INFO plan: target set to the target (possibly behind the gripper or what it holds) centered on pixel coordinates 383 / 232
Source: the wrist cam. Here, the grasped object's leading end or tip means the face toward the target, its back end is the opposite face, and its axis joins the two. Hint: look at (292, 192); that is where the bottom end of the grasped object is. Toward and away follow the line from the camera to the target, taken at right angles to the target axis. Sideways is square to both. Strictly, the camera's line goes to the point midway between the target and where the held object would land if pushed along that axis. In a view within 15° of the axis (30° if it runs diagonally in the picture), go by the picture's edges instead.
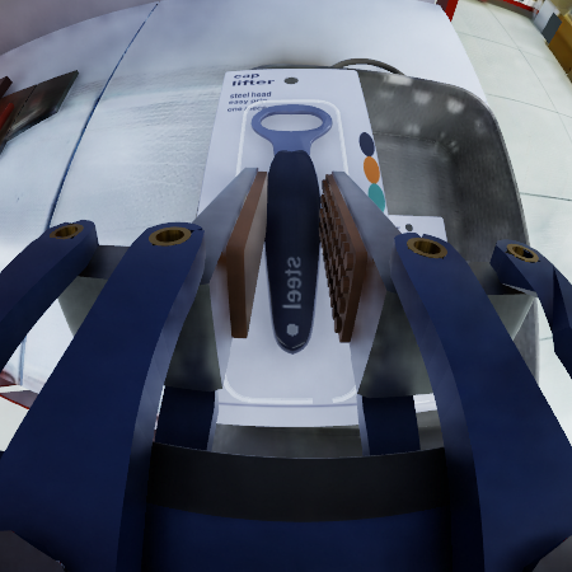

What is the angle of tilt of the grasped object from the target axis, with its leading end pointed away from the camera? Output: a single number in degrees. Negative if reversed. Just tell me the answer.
-4
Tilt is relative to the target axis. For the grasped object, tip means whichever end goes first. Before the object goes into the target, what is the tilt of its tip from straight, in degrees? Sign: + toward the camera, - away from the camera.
+4°
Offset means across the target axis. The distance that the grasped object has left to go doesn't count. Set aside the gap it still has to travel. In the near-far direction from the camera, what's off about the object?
It's too near the camera.
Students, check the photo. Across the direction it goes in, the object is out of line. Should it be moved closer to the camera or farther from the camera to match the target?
Farther
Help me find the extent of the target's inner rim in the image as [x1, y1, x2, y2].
[170, 66, 527, 462]
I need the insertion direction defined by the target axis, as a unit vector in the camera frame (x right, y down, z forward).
[0.04, 0.34, 0.94]
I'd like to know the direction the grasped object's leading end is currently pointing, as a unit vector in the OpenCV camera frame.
[0.03, 0.41, 0.91]
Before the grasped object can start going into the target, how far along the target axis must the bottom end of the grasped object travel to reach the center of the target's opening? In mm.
74.3 mm
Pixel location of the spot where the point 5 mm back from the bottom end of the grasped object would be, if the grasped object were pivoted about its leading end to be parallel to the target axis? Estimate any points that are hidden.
(292, 186)
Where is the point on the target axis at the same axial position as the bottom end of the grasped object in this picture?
(425, 165)
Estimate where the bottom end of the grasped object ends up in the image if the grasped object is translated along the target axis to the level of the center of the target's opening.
(293, 255)
